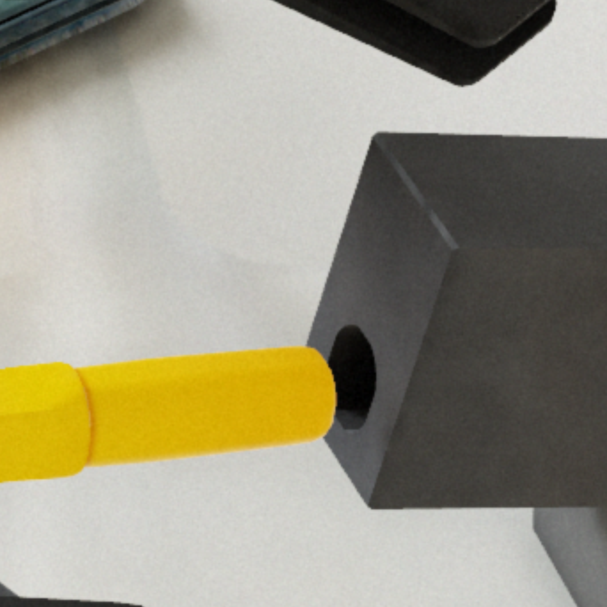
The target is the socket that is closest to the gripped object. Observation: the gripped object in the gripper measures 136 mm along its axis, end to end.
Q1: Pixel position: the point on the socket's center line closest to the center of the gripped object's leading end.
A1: [293, 378]
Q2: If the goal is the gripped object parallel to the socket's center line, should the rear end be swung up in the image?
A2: Yes
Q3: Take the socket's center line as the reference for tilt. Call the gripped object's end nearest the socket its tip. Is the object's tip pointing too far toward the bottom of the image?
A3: No
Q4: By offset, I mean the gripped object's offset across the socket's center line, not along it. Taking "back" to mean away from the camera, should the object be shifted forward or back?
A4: back
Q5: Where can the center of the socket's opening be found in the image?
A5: [351, 378]
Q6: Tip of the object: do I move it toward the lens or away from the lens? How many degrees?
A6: Away from the lens, 6°
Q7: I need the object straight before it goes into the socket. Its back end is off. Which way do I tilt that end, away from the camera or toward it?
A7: Toward the camera.
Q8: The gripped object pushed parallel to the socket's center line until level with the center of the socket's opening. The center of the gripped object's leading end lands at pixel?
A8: [382, 392]
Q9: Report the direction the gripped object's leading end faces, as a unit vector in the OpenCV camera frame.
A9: [0.92, -0.10, 0.37]
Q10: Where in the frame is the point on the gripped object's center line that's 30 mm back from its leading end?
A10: [79, 418]
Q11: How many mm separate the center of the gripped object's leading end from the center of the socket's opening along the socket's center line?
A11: 7.6 mm
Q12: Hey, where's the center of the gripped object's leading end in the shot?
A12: [323, 392]
